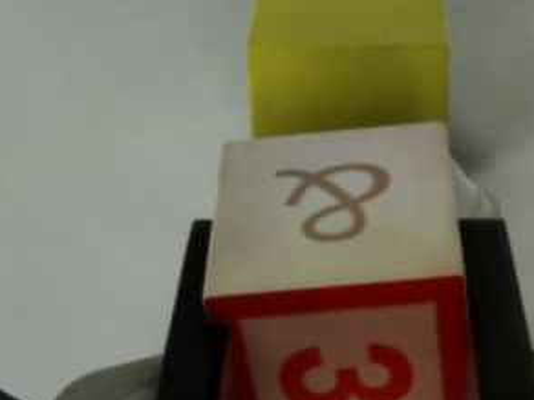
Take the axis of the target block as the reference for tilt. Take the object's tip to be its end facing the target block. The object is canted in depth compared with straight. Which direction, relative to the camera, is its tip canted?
Toward the camera

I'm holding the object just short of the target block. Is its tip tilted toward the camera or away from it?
Toward the camera.

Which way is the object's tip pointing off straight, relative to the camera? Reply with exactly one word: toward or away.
toward

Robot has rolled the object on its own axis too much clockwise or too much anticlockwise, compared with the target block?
anticlockwise

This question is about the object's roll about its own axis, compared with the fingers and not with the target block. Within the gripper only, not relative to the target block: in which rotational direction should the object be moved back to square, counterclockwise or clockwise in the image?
Clockwise

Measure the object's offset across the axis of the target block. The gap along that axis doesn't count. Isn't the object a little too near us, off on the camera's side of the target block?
No
